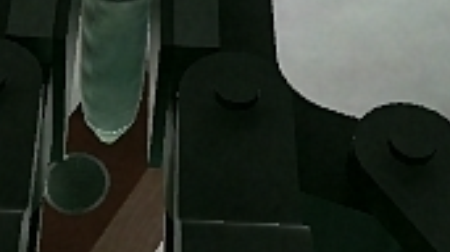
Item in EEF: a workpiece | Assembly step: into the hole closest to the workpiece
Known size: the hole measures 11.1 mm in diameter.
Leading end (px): (108, 135)
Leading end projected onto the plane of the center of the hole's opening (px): (114, 181)
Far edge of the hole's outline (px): (71, 156)
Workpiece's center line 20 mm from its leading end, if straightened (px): (100, 80)
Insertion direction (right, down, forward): [0.00, 0.57, 0.82]
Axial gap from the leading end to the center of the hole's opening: 19 mm
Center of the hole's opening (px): (75, 183)
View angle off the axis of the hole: 25 degrees
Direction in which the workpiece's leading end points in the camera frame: [-0.08, 0.56, 0.83]
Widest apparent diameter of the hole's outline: 59 px
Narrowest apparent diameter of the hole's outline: 53 px
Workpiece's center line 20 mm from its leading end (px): (111, 81)
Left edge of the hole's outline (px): (46, 188)
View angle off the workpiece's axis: 26 degrees
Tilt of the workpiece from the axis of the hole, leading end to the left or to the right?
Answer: Left
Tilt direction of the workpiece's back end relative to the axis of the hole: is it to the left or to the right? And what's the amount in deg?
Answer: 5 degrees right
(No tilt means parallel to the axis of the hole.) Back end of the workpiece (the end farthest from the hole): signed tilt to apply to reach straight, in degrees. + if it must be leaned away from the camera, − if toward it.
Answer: 2°
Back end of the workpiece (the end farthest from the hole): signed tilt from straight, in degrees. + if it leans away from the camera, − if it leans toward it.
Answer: -2°
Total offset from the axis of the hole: 7 mm
